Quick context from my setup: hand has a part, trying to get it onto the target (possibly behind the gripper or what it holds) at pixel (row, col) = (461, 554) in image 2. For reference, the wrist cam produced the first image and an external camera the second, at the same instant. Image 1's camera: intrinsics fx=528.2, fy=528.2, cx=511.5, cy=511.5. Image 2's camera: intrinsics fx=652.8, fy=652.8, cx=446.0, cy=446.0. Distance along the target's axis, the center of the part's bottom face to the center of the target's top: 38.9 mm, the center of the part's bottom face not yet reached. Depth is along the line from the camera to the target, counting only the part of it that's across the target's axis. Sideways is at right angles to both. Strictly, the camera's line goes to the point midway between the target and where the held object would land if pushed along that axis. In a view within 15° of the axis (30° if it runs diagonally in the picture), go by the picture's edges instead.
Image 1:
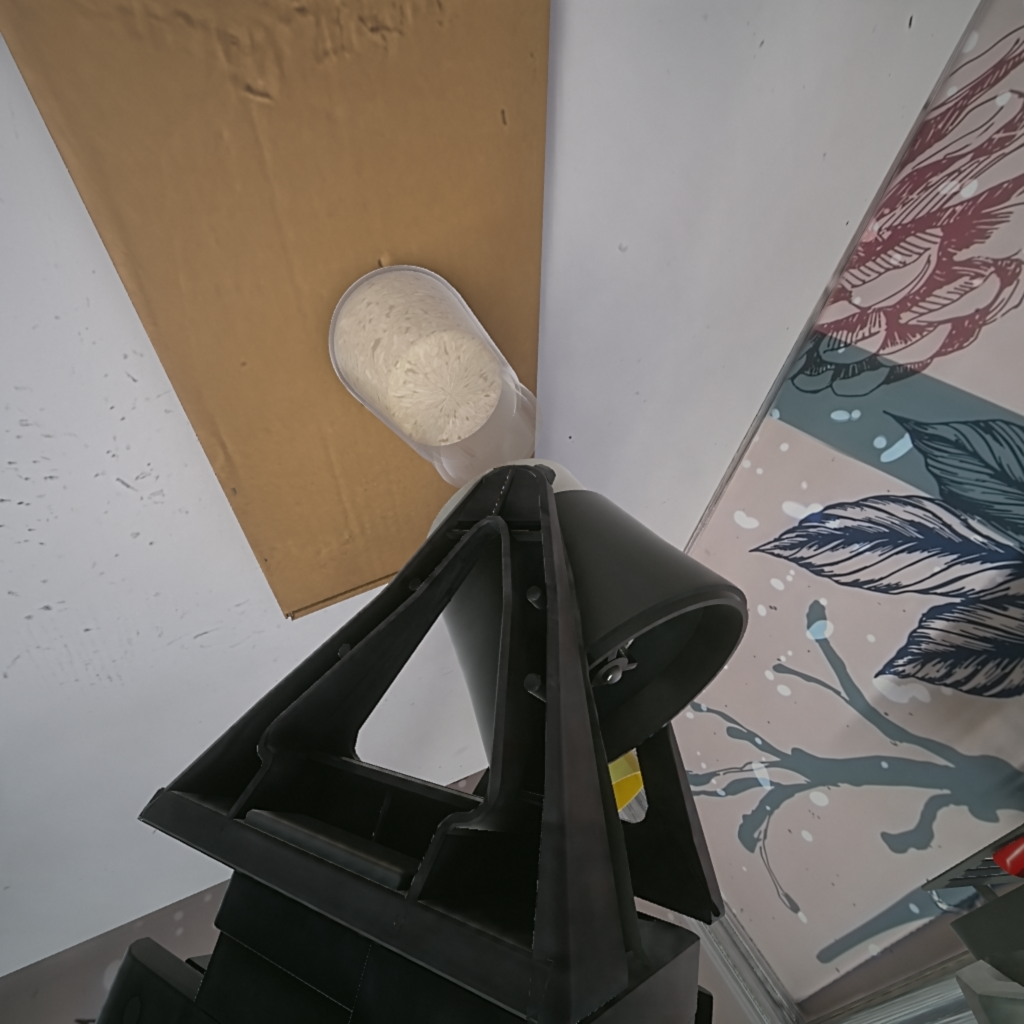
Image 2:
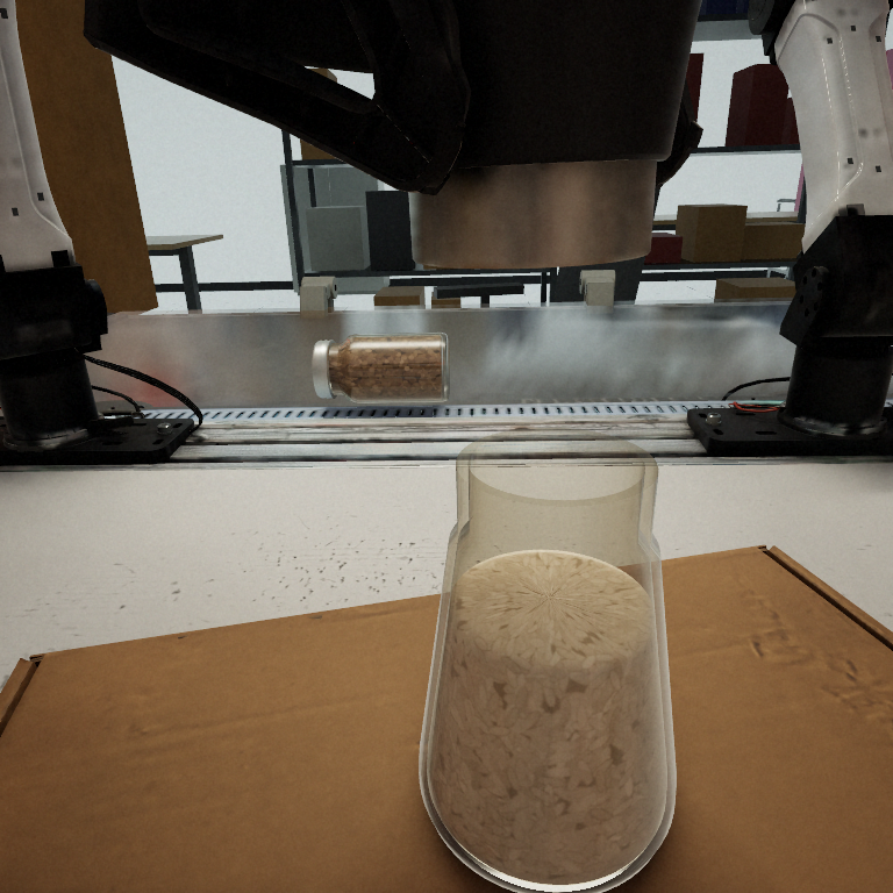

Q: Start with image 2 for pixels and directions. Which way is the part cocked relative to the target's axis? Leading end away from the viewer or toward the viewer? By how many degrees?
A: 0°
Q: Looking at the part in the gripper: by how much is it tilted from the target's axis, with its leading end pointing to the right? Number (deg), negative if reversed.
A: 1
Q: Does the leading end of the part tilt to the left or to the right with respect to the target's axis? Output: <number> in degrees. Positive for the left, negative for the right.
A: -1
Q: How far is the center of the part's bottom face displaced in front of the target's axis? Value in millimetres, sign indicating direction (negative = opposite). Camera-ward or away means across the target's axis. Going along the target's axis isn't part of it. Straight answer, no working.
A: -14
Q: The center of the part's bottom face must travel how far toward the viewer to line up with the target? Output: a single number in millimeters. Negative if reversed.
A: 14
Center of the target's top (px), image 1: (490, 439)
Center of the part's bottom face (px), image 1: (505, 530)
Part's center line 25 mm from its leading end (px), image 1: (553, 596)
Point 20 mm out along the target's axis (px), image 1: (520, 472)
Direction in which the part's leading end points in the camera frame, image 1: [-0.48, -0.61, 0.64]
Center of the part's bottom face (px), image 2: (529, 254)
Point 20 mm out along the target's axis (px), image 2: (558, 364)
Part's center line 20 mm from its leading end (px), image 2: (529, 145)
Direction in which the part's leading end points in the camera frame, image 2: [0.04, 0.93, 0.37]
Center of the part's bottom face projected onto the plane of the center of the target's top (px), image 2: (525, 435)
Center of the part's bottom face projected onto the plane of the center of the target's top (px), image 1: (447, 455)
